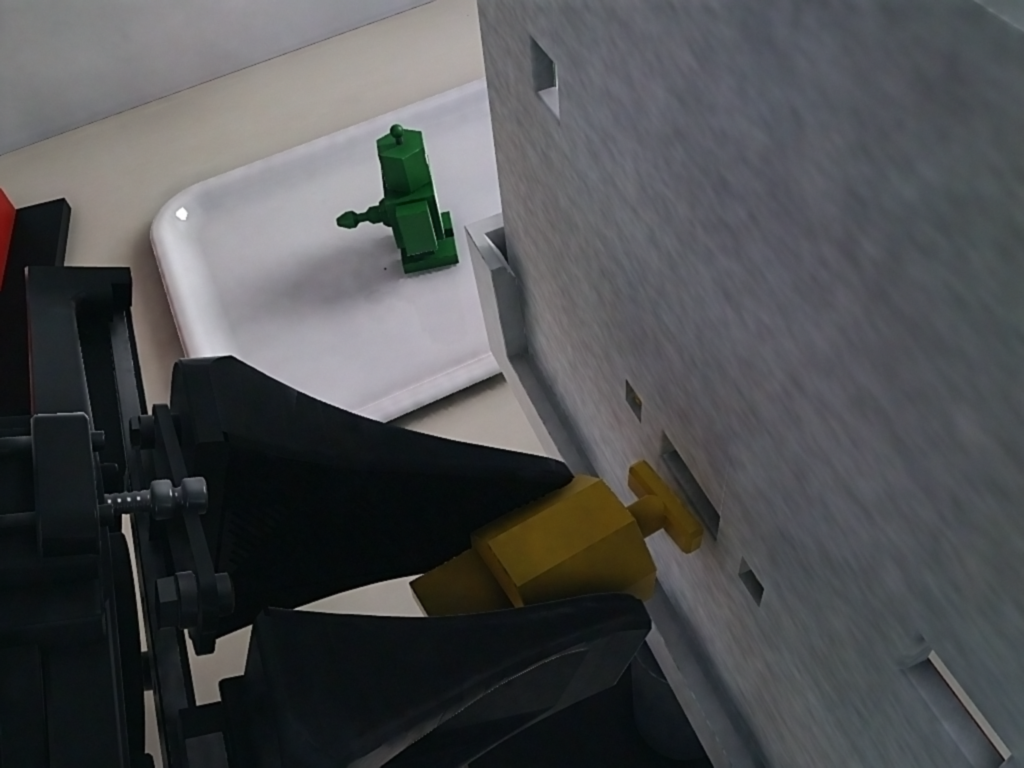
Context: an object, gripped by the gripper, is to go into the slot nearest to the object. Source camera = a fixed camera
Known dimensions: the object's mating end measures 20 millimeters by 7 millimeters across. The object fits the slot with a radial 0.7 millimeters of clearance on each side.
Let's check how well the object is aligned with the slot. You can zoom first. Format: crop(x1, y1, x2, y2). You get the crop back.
crop(400, 330, 810, 740)
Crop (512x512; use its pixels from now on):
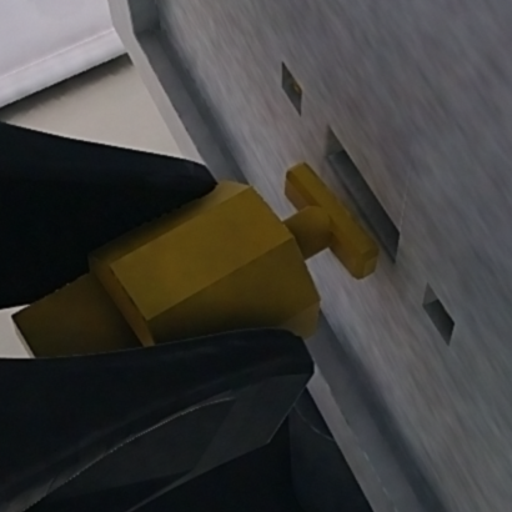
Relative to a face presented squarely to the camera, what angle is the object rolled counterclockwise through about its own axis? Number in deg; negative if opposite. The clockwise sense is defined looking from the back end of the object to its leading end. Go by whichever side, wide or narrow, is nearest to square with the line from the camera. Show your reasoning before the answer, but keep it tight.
Across its leading end, its midline runs from (303, 169) to (381, 260)
Square to the camera, that would run from (308, 158) to (375, 269)
So it's rolled about 25° counterclockwise
Final answer: 25
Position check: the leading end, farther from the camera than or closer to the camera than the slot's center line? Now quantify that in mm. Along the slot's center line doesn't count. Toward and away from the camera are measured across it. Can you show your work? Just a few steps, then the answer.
Leading end at (341, 213), slot at (358, 192)
Gap along the axis ≈ 2.9 mm
Pushed straight in, it lands at (357, 206)
Its miss has a component of 6.6 px farther from the camera
Scale that way ≈ 2.0 px/mm
Offset = 6.6 / 2.0 = 3.3 mm
Final answer: 3.3 mm farther
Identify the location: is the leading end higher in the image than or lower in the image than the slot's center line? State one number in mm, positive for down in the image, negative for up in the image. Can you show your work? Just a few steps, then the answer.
Leading end at (341, 213), slot at (358, 192)
Gap along the axis ≈ 2.9 mm
Pushed straight in, it lands at (357, 206)
Its miss has a component of 12.8 px down in the image
Scale that way ≈ 6.49 px/mm
Offset = 12.8 / 6.49 = 2.0 mm
Final answer: 2.0
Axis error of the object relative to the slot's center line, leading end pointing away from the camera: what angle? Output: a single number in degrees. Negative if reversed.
6
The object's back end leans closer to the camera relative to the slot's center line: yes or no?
yes
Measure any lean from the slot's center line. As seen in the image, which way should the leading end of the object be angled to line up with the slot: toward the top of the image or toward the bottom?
bottom
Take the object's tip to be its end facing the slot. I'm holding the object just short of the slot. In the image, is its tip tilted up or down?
Up
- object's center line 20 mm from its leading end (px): (235, 274)
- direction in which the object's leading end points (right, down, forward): [0.86, -0.43, 0.30]
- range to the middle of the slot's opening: 18.2 cm
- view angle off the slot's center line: 72°
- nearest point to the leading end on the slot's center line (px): (342, 199)
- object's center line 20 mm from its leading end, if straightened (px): (225, 259)
